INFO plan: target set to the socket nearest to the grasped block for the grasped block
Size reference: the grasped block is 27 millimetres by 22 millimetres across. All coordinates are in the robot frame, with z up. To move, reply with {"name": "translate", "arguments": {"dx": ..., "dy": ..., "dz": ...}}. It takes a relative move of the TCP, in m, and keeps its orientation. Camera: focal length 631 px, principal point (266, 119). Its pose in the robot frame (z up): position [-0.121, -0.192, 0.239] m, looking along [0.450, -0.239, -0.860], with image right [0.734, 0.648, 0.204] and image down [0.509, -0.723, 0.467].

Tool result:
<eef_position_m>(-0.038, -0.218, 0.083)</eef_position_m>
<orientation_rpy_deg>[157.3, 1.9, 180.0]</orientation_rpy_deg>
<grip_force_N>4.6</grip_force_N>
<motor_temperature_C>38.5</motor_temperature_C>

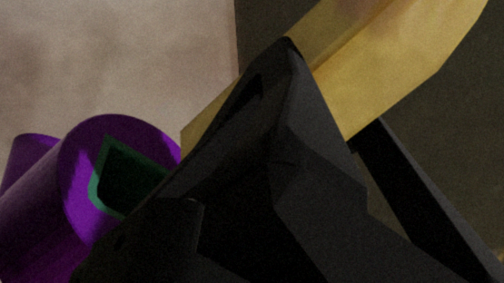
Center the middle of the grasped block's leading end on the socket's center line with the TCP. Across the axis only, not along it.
{"name": "translate", "arguments": {"dx": -0.011, "dy": 0.001, "dz": -0.002}}
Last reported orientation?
[157.3, 1.9, 180.0]
